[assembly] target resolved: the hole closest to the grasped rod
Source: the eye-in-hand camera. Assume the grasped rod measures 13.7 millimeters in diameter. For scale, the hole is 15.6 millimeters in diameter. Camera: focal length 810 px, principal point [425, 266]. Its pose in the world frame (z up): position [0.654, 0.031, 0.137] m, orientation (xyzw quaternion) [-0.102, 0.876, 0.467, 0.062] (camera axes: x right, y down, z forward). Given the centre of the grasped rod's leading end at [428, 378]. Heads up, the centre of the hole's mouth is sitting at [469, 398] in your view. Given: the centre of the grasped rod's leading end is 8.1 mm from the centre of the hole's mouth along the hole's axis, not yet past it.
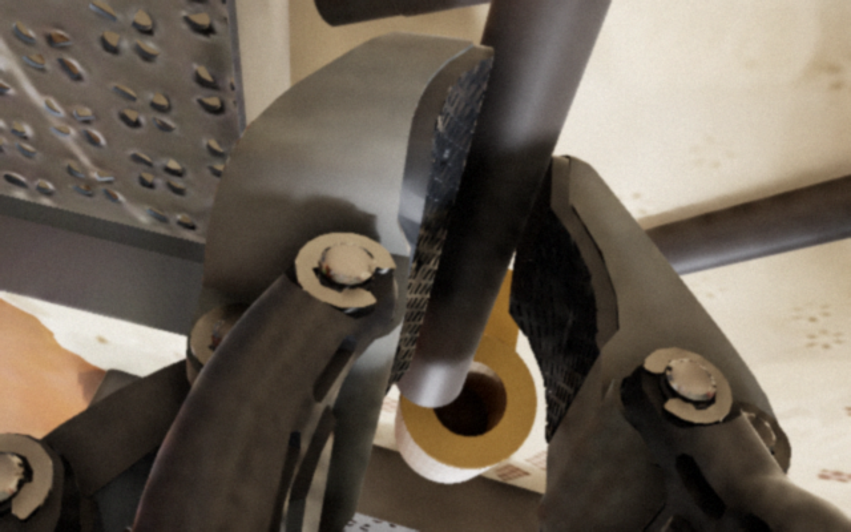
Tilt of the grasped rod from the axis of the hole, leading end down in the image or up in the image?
down

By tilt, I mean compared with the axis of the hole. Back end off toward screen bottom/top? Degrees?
Toward screen top, 22°

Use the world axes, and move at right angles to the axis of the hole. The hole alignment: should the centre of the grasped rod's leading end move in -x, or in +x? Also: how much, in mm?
-x, 9 mm

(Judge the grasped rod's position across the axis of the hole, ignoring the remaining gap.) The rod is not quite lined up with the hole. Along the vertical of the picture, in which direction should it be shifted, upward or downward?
Downward

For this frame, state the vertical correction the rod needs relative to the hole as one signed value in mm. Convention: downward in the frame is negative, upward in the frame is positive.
-3 mm

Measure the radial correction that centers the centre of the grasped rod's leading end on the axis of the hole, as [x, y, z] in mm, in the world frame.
[-9.4, 0.1, 0.4]

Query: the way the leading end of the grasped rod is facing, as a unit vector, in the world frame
[0.03, 0.99, 0.14]

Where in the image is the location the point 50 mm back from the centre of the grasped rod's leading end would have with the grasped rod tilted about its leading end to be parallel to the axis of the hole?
[451, 313]

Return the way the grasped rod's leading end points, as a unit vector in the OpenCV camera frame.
[-0.17, 0.65, 0.74]

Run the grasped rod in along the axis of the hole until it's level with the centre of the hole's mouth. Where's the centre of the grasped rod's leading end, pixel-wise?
[425, 385]

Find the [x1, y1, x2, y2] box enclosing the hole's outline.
[431, 361, 506, 436]

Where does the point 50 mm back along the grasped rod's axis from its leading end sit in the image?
[486, 198]

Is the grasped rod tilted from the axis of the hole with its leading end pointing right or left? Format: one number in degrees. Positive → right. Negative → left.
-7

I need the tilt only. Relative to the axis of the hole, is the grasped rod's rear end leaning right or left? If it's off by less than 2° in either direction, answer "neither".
right

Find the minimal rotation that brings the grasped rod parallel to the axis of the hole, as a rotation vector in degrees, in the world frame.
[-23, 0, 2]
